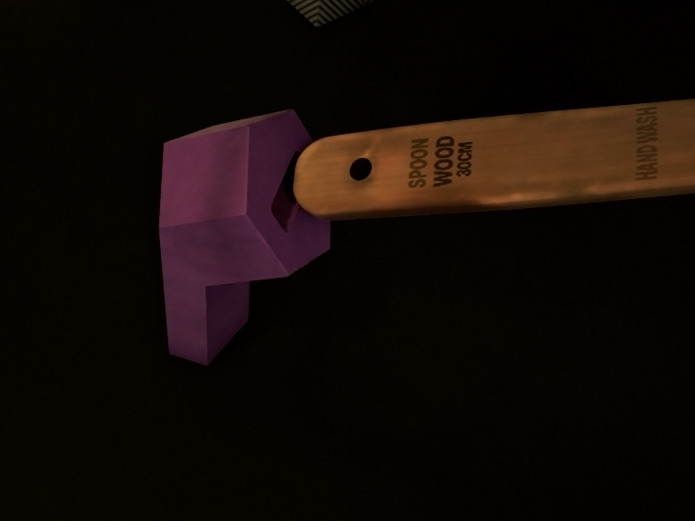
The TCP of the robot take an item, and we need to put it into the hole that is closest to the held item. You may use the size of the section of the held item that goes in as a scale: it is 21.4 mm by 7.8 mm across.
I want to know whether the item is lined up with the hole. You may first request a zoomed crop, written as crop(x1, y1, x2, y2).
crop(240, 0, 620, 380)
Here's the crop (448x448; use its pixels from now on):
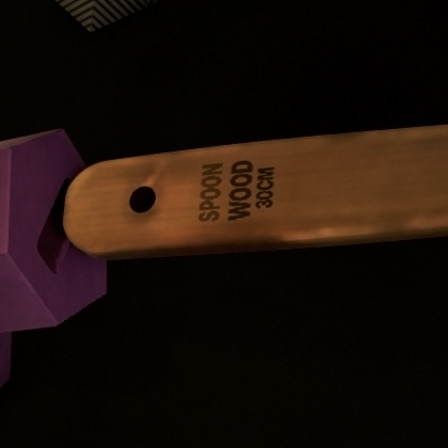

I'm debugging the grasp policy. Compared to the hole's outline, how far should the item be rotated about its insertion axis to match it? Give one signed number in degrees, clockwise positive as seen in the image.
25°

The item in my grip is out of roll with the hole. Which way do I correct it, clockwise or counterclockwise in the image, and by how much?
Clockwise, by 25°.

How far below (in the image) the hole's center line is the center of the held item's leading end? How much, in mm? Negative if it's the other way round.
-2

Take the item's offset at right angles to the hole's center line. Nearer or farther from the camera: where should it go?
nearer

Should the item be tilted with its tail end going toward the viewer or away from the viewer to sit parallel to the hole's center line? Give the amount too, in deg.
2° toward

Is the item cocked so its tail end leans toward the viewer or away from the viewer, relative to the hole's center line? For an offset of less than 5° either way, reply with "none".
none

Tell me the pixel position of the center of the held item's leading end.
(69, 214)

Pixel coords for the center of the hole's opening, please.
(61, 224)

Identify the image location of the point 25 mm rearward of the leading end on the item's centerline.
(171, 203)

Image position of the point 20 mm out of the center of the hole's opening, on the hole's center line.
(139, 211)

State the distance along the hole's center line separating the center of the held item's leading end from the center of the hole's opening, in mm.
1

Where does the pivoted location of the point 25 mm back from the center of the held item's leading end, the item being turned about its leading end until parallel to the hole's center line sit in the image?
(168, 197)
